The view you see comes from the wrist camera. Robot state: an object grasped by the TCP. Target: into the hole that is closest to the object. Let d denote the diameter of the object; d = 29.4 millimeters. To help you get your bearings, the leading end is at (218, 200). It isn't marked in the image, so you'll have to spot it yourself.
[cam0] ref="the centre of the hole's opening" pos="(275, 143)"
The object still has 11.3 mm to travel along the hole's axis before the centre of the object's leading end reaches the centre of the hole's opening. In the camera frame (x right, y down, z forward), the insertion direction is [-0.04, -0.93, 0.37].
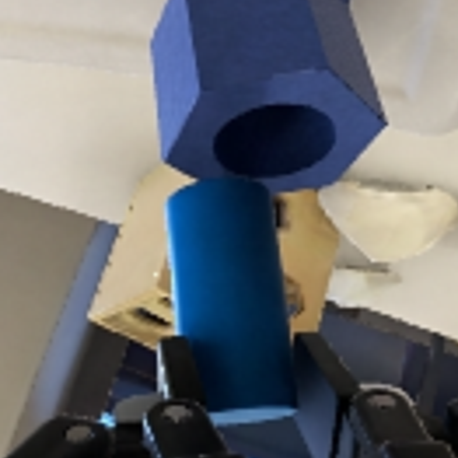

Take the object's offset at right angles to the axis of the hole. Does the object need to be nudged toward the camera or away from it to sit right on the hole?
Toward it
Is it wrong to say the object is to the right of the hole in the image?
Yes
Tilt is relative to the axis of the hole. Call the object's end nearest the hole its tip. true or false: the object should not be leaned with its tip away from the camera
false
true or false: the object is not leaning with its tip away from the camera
true
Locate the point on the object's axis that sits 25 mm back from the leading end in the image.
(228, 287)
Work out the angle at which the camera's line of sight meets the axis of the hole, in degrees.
54.9°
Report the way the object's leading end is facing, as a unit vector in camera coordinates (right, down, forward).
[-0.05, -0.96, 0.26]
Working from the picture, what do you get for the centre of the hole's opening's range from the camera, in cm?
18.9 cm
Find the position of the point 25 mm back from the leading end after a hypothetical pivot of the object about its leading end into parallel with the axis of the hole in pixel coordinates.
(228, 283)
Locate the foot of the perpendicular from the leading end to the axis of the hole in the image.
(281, 177)
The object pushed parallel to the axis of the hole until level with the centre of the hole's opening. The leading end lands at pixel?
(214, 166)
